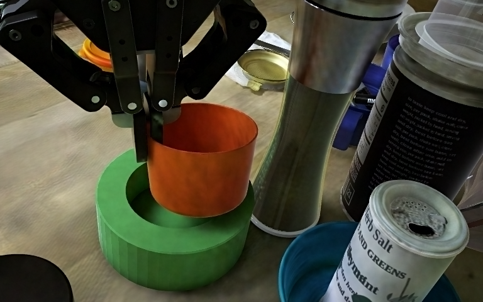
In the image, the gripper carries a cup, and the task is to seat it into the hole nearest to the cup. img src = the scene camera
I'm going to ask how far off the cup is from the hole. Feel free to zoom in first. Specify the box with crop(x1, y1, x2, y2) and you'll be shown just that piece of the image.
crop(120, 72, 350, 302)
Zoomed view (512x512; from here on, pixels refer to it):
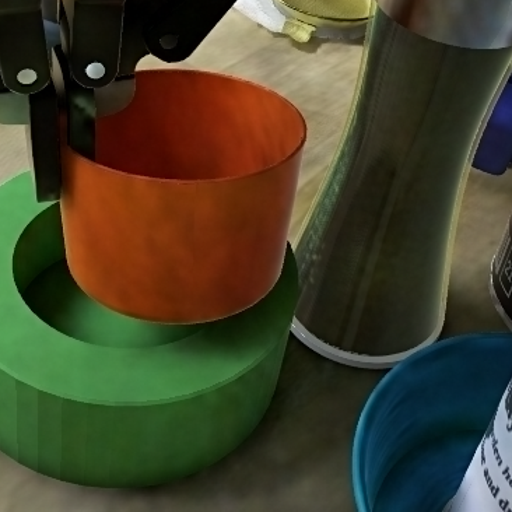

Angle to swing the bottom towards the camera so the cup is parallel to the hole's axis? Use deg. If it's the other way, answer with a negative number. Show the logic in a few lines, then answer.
If it were straight, the cup would be seen about 45° from end-on
It's seen about 55° from end-on
Its tail end leans 55 - 45 = 10° further from the camera, so its bottom points nearer to the camera
Final answer: -10

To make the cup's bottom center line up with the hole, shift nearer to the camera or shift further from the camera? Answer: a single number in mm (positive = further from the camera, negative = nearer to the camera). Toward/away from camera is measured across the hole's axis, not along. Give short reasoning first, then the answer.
Bottom at (175,265), hole at (127,260)
Gap along the axis ≈ 5.6 mm
Pushed straight in, it lands at (174,278)
Its miss has a component of 12.9 px nearer to the camera
Scale that way ≈ 2.29 px/mm
Offset = 12.9 / 2.29 = 5.6 mm
Final answer: +5.6
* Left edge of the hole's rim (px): (13,250)
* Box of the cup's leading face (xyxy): [73, 213, 275, 327]
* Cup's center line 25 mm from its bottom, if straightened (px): (183,206)
